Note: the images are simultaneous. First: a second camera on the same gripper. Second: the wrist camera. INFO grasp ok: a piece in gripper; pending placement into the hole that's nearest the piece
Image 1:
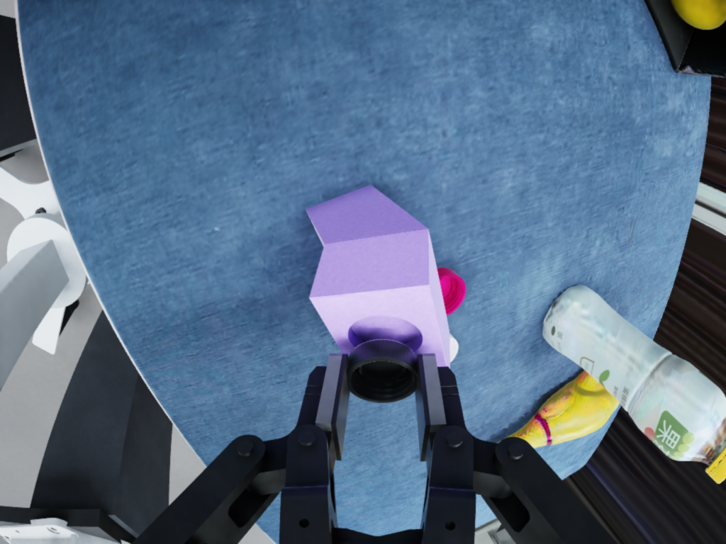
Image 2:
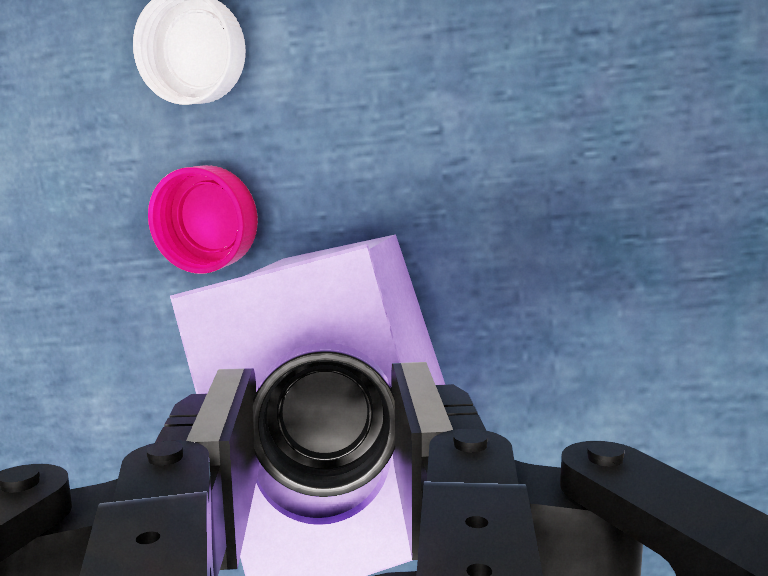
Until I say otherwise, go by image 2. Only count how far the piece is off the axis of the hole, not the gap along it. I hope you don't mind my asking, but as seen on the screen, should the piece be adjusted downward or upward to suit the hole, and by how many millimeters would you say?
Downward, 9.6 mm
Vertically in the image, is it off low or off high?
High
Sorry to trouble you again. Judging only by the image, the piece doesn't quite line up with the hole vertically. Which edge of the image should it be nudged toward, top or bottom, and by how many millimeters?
Bottom, 9.6 mm
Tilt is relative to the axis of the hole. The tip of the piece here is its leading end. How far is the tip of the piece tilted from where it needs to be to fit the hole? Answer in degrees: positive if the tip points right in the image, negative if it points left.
+4°
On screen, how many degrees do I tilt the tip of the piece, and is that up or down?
11°, down
